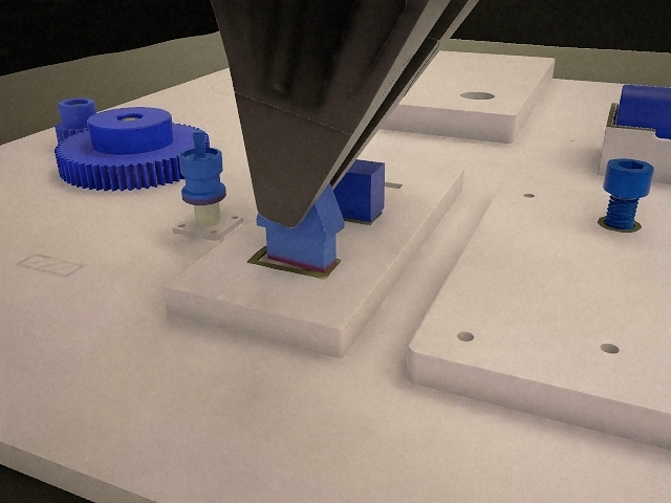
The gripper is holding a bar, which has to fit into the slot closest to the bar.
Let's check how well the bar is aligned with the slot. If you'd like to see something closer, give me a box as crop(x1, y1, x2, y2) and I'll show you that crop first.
crop(220, 160, 370, 310)
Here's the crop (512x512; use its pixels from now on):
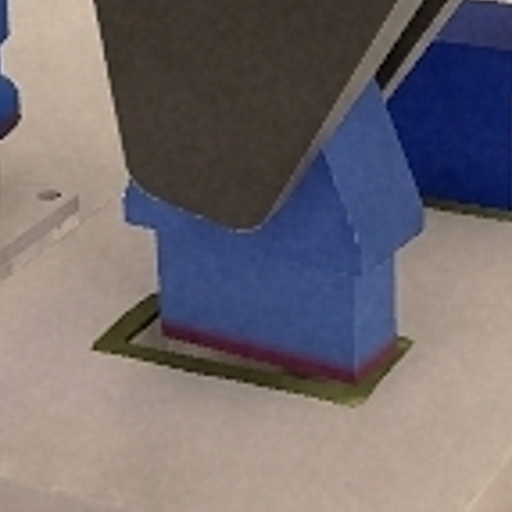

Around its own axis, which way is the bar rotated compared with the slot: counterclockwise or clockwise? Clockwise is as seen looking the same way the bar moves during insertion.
Clockwise

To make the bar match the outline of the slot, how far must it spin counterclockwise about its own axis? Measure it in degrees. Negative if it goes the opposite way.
5

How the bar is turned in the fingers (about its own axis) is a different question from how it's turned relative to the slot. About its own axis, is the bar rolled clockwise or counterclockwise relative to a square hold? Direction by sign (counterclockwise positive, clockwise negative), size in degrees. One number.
-6

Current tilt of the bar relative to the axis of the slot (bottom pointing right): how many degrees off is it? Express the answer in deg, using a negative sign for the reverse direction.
0

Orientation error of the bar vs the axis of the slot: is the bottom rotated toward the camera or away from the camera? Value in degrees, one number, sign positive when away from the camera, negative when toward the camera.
-1

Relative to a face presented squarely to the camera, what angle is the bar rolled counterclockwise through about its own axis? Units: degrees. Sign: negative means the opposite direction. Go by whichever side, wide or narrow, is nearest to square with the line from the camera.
-33

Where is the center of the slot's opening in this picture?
(249, 343)

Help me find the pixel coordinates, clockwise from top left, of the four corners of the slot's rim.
(119, 341), (165, 302), (380, 345), (340, 387)

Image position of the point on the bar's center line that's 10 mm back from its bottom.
(273, 228)

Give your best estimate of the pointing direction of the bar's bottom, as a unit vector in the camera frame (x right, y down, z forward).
[0.02, 0.90, 0.44]

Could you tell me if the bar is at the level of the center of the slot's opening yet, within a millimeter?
Yes

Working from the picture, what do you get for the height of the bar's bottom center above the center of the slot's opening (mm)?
0

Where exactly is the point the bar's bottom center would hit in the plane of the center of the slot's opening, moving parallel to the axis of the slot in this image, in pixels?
(278, 349)

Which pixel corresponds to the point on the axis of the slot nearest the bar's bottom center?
(249, 338)
